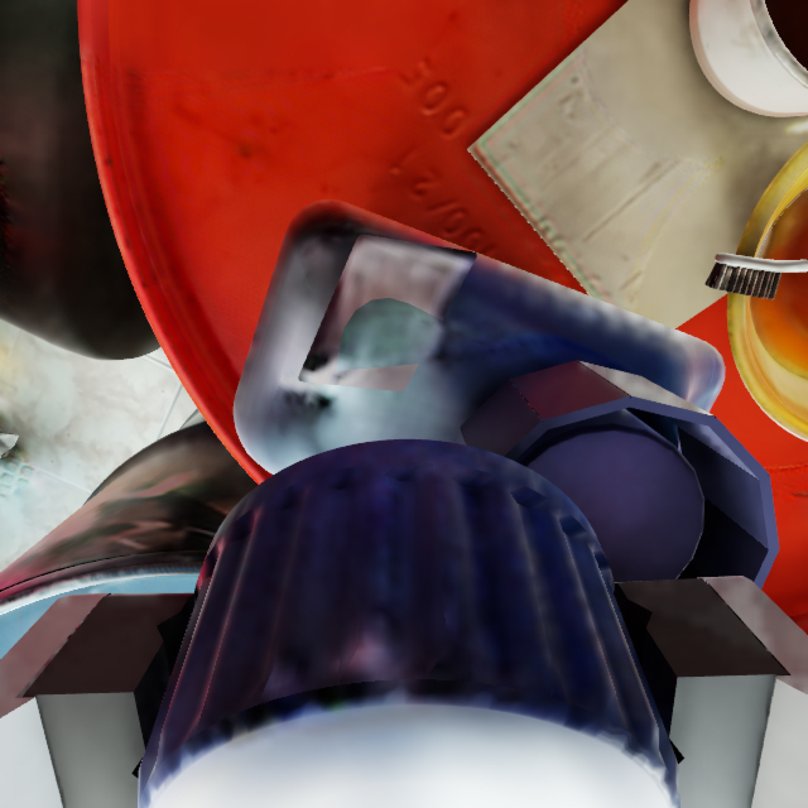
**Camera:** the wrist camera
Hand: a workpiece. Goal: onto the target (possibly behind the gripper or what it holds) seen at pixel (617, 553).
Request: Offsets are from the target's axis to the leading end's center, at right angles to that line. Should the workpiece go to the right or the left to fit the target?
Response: It should go to the right.
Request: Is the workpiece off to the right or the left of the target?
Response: It's off to the left.
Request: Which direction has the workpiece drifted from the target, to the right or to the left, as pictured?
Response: It has drifted to the left.
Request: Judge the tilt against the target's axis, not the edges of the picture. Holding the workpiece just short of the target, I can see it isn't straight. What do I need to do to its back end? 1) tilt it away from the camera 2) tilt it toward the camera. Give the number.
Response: 2
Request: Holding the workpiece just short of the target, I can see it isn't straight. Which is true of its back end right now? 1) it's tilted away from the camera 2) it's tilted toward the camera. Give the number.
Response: 1
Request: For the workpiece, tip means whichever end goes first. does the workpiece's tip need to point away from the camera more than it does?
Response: yes
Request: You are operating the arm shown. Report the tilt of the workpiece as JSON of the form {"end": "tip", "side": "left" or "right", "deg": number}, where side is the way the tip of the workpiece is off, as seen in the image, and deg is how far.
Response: {"end": "tip", "side": "right", "deg": 4}
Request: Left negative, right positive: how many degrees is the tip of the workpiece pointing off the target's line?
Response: 4°
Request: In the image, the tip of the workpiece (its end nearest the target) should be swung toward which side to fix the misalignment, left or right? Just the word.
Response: left
